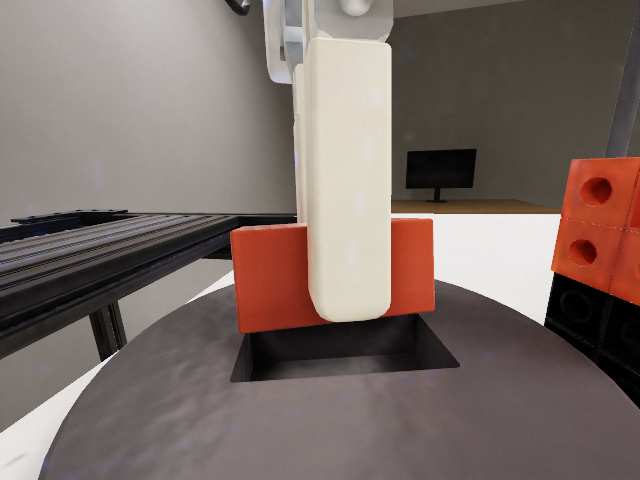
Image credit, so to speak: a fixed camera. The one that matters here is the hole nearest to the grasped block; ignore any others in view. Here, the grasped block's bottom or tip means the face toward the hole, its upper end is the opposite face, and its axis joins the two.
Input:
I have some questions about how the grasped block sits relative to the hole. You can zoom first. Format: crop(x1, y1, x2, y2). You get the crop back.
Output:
crop(150, 100, 530, 480)
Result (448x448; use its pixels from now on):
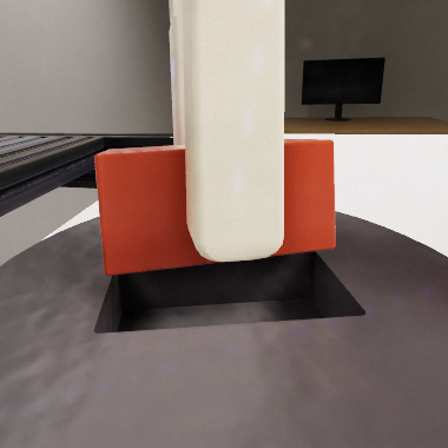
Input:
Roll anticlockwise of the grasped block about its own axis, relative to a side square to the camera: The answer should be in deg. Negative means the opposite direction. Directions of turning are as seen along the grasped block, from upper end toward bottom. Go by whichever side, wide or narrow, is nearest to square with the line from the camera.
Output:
11
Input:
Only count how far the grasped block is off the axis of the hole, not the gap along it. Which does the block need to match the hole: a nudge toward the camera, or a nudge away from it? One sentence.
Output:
It needs a nudge toward the camera.
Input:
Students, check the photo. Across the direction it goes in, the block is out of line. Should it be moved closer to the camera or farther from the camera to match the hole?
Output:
Closer
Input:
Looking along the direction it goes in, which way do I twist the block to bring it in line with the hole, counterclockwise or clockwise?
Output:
Twist it 6° clockwise.
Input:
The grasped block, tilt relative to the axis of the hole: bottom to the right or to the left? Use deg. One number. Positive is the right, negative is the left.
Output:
2
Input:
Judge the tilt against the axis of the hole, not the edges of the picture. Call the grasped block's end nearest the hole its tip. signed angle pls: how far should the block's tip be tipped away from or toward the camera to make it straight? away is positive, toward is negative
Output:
+9°
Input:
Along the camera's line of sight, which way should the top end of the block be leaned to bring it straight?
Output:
Toward the camera
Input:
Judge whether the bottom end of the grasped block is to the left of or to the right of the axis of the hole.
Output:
Left
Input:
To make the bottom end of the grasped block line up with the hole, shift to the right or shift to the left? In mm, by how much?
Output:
Right, 2 mm
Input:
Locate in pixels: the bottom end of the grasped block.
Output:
(215, 244)
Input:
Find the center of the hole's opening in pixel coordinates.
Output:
(224, 284)
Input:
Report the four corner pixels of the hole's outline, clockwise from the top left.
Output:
(117, 261), (315, 249), (367, 315), (91, 333)
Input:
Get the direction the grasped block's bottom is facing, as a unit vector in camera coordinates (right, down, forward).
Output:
[0.05, 0.99, 0.10]
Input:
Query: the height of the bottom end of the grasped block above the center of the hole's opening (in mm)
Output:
6 mm
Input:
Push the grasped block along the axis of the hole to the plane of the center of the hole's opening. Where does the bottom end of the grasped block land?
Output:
(215, 261)
